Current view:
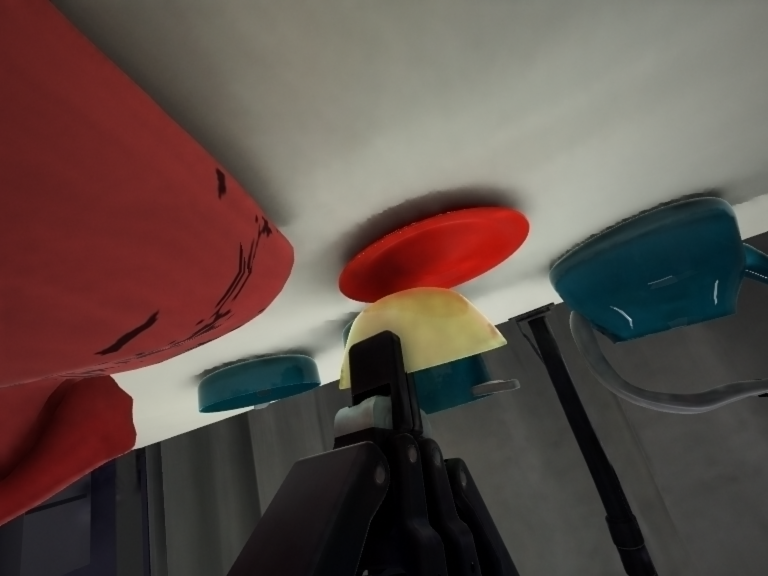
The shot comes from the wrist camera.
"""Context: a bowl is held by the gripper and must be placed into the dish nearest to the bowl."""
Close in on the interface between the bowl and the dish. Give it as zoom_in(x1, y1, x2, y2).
zoom_in(130, 110, 540, 520)
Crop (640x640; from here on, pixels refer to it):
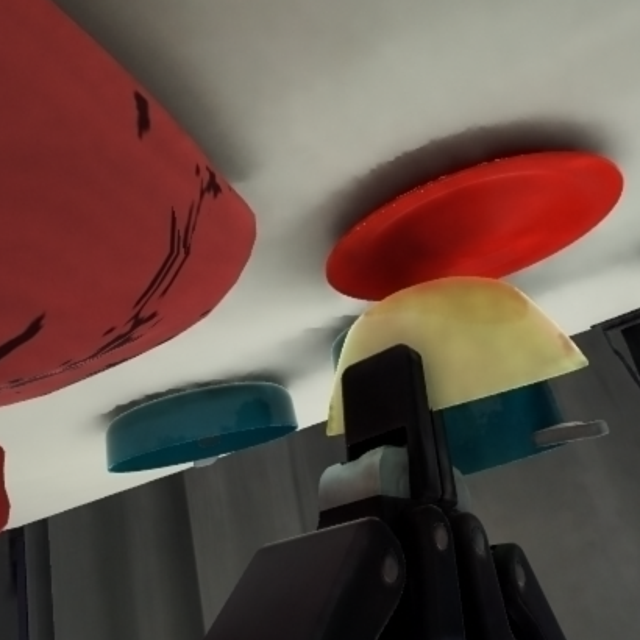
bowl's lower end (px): x=424, y=291
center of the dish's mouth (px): x=469, y=243
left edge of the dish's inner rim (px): x=347, y=283
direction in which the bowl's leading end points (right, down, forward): [-0.26, -0.94, 0.22]
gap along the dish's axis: 11.3 mm
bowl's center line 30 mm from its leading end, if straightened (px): x=451, y=380
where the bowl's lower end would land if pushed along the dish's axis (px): x=414, y=259
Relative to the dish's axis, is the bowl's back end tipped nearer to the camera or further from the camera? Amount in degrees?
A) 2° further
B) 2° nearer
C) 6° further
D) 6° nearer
C
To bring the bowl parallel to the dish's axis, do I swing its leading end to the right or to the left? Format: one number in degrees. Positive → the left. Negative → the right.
1
